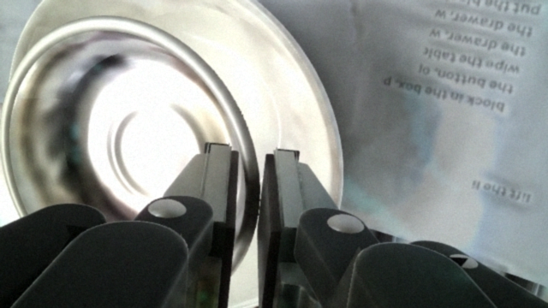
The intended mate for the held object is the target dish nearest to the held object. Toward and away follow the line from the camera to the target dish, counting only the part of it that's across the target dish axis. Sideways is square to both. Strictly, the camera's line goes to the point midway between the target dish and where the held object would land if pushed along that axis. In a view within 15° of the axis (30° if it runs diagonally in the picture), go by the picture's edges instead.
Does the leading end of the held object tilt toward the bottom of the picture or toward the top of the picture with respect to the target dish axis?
down

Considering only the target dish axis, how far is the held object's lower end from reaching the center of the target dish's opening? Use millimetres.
14.3 mm

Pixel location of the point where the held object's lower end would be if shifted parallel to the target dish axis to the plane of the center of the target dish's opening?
(189, 134)

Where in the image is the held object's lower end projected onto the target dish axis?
(124, 173)

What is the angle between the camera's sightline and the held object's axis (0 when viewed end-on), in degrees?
36.6°

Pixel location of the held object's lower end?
(157, 153)

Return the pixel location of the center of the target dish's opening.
(157, 153)

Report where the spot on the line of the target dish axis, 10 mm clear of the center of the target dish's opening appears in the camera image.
(134, 166)

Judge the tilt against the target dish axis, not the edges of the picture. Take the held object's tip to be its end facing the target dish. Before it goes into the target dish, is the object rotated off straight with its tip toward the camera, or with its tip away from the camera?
It's rotated with its tip away from the camera.

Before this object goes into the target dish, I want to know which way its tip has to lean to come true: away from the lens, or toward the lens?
Toward the lens

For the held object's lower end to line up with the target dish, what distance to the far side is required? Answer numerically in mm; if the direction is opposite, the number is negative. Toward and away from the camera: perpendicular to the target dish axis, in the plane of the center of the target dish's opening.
12.1

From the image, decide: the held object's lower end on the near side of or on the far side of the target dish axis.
near side

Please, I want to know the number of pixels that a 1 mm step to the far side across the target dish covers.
2.9

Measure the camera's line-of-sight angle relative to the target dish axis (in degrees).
40.3°

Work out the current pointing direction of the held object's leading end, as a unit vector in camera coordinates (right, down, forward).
[0.38, -0.26, 0.89]

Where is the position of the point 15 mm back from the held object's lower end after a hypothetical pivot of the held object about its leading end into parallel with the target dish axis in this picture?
(117, 177)
